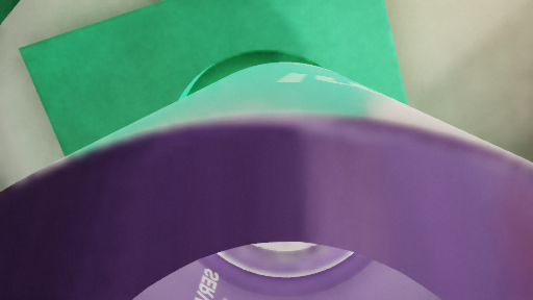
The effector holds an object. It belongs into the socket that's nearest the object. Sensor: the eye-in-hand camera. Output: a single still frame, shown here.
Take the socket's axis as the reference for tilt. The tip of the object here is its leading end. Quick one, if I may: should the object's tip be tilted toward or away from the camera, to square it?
Toward
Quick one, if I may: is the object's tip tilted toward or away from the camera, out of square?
Away
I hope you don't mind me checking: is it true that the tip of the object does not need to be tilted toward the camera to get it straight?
No
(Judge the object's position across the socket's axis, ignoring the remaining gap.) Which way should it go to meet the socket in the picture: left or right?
Left
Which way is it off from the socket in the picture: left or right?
Right
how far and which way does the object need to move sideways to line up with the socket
6.1 mm left
